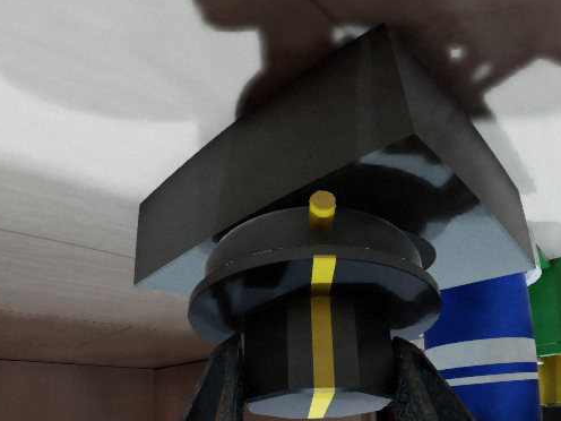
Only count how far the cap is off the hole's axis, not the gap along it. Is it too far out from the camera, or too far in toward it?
Too far in toward the camera, 35 mm.
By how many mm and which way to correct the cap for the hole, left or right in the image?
10 mm right
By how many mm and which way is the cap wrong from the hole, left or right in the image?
10 mm left
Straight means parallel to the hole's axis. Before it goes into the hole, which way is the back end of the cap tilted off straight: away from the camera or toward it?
The back end is tilted 10° toward the camera.
